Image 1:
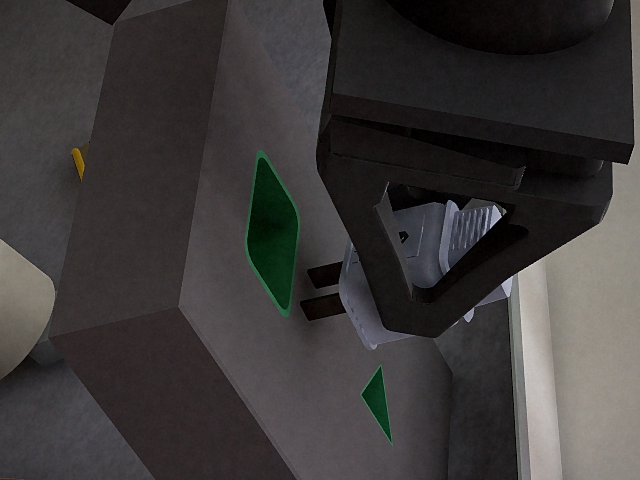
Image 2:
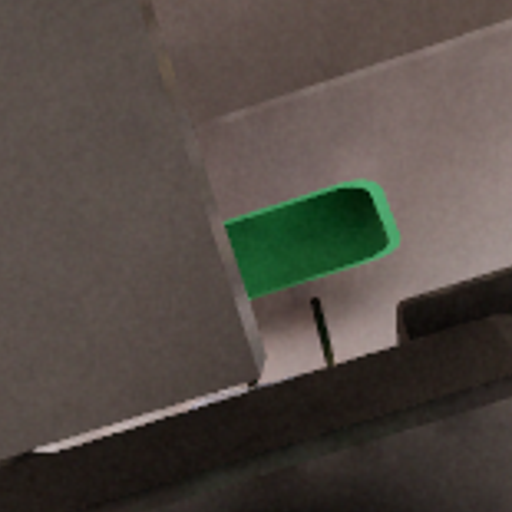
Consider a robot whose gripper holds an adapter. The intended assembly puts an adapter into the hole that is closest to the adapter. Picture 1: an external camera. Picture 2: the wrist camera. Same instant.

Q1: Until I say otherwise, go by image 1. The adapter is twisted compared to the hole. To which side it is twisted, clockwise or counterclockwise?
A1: Clockwise
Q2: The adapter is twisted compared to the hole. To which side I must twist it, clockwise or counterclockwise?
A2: Counterclockwise
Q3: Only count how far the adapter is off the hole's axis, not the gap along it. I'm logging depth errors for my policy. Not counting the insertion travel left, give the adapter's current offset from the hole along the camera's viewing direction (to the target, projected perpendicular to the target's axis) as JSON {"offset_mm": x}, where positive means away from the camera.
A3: {"offset_mm": 12.0}
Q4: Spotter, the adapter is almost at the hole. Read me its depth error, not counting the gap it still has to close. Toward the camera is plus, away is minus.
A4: -12.0 mm
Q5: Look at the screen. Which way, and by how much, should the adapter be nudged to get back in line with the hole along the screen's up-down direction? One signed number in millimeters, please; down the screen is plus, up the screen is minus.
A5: -17.8 mm
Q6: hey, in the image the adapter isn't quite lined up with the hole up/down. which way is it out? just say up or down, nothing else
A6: down
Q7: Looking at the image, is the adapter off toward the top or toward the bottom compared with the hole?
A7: It's off toward the bottom of the image.
